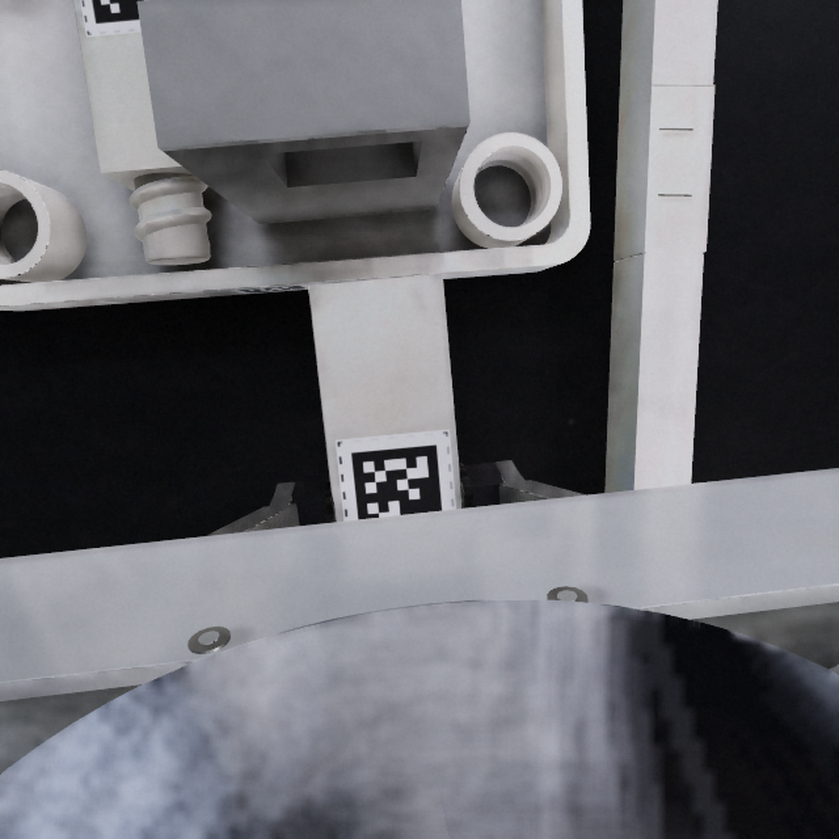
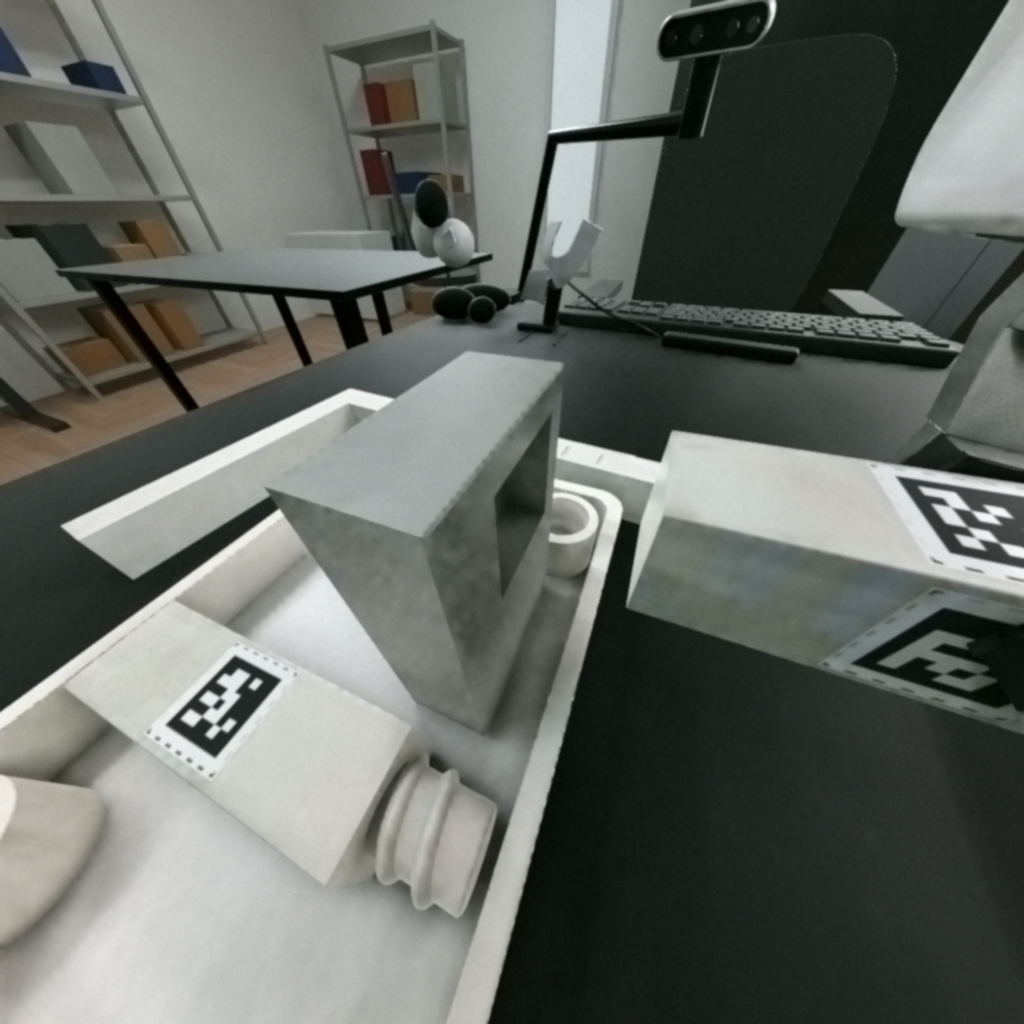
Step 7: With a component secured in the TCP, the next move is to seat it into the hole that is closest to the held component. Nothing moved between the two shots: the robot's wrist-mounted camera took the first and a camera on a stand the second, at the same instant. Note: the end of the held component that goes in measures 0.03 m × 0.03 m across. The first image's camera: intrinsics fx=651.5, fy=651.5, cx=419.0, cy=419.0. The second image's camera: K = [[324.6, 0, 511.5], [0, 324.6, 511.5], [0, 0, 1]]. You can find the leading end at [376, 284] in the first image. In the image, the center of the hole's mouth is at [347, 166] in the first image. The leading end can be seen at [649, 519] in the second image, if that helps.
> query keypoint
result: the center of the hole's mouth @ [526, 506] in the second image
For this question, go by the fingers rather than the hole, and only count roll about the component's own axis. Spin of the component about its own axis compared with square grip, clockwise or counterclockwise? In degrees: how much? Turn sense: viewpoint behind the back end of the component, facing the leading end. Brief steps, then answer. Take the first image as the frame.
Across its leading end, its midline runs from [315, 290] to [438, 279]
Square in the fingers, that would run from [315, 290] to [437, 279]
So it's rolled about 1° counterclockwise
So: counterclockwise, 1 deg
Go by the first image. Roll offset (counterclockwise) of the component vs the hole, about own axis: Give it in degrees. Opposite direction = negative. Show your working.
Across its leading end, its midline runs from [315, 290] to [438, 279]
Matched to the hole, that would run from [315, 290] to [438, 279]
So it's rolled about 0°
So: 0
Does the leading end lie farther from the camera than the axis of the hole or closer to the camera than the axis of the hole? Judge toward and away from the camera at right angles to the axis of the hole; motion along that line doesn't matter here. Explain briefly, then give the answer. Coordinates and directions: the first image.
The first image: leading end at [376, 284], hole at [347, 166]
The second image: leading end at [649, 519], hole at [526, 506]
Let g be the gap along the axis, d the offset away from the first image's camera, and s the offset to the right in the first image
s ≈ 4.2 mm
In the first image it looks 27.1 mm out along the axis: 0.97 g + 0.23 d = 27.1
In the second image it looks -4.2 mm across the axis (down is positive): 0.73 d - 0.68 s = -4.2
Solving: g = 28.4 mm, d = -1.8 mm
So: closer
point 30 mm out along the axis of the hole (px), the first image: [360, 293]
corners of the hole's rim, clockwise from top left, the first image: [262, 154], [422, 141], [416, 176], [287, 187]
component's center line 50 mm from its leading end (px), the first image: [396, 484]
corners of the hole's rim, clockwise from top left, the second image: [551, 412], [544, 512], [501, 600], [494, 496]
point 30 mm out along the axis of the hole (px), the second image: [652, 539]
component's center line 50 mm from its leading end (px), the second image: [935, 586]
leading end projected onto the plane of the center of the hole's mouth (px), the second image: [532, 490]
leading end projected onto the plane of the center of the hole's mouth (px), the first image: [365, 163]
